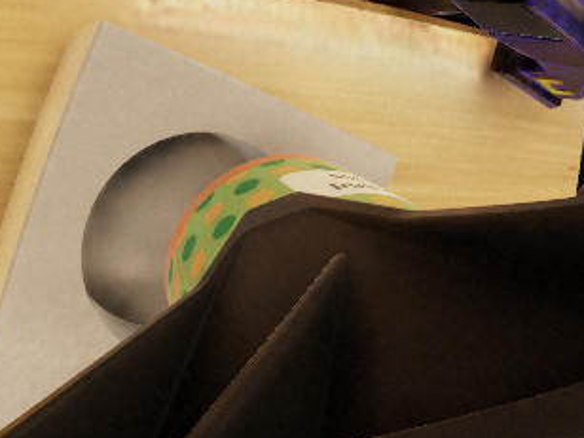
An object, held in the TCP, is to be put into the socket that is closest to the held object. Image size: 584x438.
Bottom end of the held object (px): x=280, y=268
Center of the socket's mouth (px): x=200, y=252
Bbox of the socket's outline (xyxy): [81, 132, 305, 363]
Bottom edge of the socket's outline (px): x=205, y=361
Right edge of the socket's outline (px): x=306, y=238
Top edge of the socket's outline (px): x=197, y=131
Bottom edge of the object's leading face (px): x=277, y=366
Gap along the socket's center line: 12.0 mm
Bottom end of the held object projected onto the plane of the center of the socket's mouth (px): x=260, y=255
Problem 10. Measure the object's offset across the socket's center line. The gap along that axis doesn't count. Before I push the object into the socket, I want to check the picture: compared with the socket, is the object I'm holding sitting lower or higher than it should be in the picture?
lower
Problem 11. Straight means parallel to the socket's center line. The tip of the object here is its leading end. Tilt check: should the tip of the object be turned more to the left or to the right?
left
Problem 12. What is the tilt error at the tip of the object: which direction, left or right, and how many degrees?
Right, 7°
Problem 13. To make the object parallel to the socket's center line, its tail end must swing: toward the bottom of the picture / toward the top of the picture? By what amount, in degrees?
Up, 5°
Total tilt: 9°
